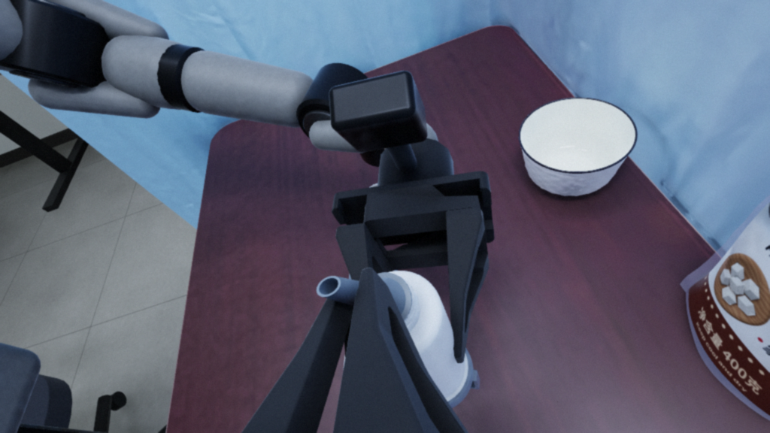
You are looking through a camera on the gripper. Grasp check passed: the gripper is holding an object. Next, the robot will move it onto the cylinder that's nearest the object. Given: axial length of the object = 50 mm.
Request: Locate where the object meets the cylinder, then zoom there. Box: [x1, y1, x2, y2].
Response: [250, 110, 500, 360]
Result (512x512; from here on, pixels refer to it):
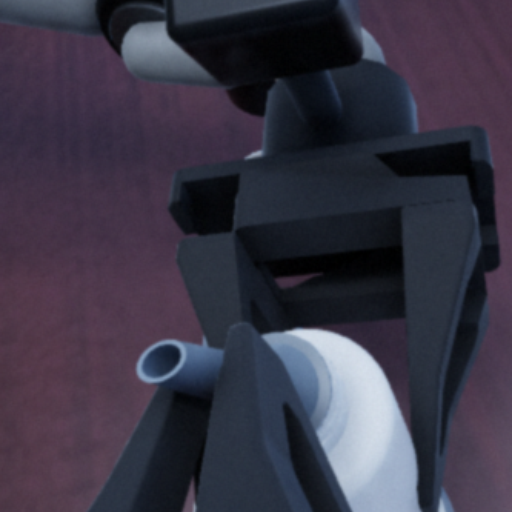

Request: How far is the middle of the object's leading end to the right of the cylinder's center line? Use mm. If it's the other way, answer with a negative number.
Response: 1.8

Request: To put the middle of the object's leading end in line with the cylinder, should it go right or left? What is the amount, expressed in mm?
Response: left, 1.8 mm

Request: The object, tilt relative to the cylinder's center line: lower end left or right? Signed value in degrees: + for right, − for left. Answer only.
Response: 5.6

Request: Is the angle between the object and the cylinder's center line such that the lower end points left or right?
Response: right

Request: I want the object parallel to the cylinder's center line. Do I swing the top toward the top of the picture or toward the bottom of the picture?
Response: up

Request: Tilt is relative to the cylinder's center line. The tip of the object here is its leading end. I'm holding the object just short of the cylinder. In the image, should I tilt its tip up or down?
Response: Down

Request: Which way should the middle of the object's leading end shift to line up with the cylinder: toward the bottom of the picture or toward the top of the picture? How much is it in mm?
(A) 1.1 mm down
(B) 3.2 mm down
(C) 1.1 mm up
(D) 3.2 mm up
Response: D

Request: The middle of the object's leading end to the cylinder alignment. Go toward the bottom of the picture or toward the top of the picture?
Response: up

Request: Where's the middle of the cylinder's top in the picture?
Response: (277, 388)

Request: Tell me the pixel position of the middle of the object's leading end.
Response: (277, 390)

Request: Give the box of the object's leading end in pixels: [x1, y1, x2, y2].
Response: [225, 333, 331, 449]

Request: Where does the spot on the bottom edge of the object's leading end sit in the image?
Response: (283, 449)

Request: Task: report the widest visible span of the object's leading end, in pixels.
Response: 117 px

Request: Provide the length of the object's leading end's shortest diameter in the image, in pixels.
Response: 106 px

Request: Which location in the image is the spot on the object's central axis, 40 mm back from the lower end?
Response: (184, 366)

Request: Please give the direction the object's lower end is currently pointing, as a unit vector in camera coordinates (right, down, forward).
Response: [0.35, 0.29, 0.89]

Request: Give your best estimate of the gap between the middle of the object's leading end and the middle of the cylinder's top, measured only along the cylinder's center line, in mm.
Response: 6.7 mm

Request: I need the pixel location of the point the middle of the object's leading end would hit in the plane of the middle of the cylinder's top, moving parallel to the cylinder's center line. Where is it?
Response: (285, 402)
